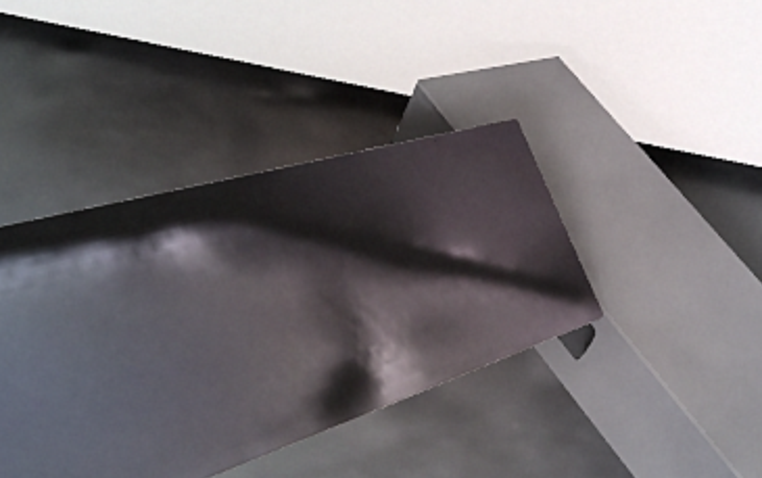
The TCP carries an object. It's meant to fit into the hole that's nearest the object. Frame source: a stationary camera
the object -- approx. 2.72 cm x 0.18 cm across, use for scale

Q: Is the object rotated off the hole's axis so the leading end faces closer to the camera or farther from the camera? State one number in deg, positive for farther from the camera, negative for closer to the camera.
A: -1
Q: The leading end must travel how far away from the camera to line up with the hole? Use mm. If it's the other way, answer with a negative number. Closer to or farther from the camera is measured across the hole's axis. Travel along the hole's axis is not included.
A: 12.2
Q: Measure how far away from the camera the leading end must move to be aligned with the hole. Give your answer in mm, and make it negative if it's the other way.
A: 12.2
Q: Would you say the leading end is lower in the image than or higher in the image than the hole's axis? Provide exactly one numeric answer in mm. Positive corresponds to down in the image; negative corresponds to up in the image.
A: -3.3
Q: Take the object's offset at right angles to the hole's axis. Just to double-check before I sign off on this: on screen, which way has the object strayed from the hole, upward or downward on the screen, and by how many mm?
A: Upward, 3.3 mm
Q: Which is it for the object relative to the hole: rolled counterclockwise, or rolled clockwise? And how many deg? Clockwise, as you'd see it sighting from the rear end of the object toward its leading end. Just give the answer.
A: 21 deg clockwise
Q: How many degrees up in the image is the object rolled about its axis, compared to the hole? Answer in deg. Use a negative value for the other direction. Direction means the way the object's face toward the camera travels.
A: -21
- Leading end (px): (558, 217)
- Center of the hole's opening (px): (516, 258)
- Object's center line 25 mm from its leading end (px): (392, 268)
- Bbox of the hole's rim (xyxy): [442, 158, 598, 363]
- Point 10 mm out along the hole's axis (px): (458, 277)
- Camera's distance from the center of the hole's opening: 14.7 cm
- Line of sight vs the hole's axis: 51 deg
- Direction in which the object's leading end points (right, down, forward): [0.69, -0.22, 0.69]
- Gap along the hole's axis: 1.7 mm
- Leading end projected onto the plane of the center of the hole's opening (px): (567, 214)
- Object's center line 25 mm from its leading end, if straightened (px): (394, 268)
